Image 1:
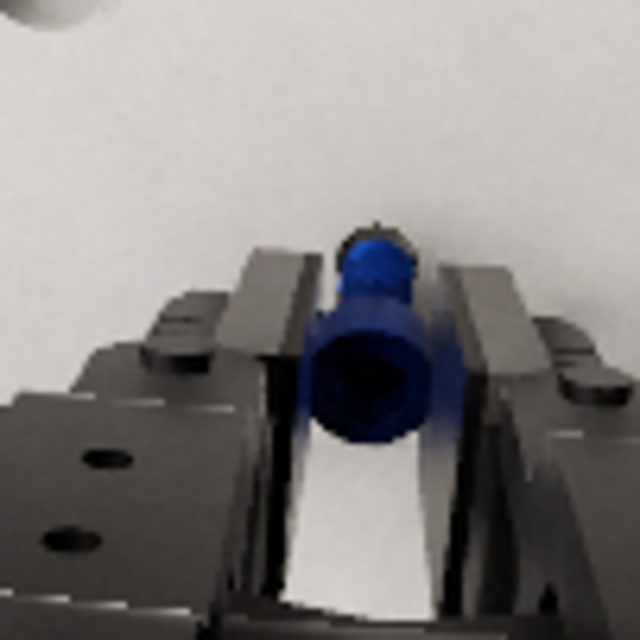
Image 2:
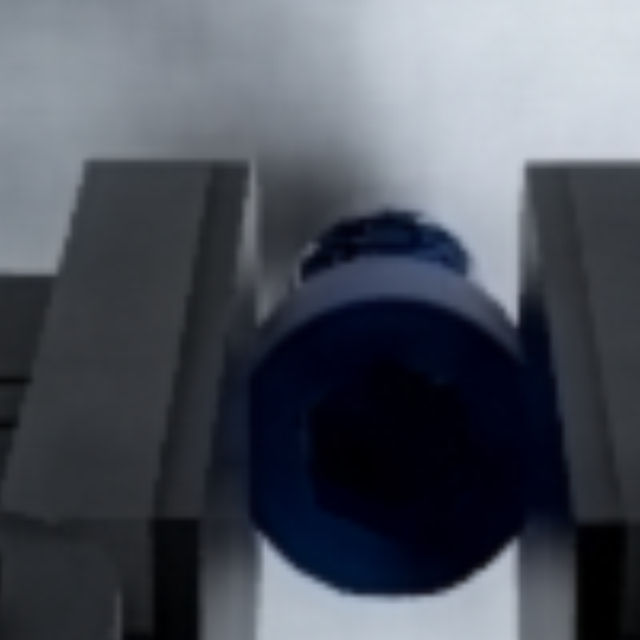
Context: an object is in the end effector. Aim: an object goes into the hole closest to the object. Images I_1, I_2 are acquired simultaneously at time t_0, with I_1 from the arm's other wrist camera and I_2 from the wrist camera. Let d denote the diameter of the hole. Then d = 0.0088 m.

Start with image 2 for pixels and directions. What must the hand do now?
It's lined up and straight, so guide it straight in.
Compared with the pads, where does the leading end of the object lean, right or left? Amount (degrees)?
Left, 1 degree
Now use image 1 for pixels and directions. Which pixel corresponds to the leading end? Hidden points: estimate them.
(377, 269)
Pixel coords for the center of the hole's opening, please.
(376, 263)
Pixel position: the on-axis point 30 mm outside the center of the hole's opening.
(365, 383)
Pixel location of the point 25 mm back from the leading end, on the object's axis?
(370, 374)
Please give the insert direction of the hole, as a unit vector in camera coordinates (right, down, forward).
[0.09, -0.30, 0.95]
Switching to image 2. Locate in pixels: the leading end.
(383, 297)
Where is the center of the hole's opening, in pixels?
(384, 302)
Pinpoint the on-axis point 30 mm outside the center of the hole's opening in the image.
(402, 487)
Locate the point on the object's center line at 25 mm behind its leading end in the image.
(389, 430)
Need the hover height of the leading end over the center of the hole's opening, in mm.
0.8 mm
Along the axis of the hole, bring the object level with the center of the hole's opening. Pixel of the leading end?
(383, 293)
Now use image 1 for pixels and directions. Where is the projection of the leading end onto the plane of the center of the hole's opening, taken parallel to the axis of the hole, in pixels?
(377, 267)
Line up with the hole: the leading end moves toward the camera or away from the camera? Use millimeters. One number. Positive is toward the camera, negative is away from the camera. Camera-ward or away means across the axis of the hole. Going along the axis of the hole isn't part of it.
0.4
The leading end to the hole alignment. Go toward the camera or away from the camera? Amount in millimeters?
Toward, 0.4 mm
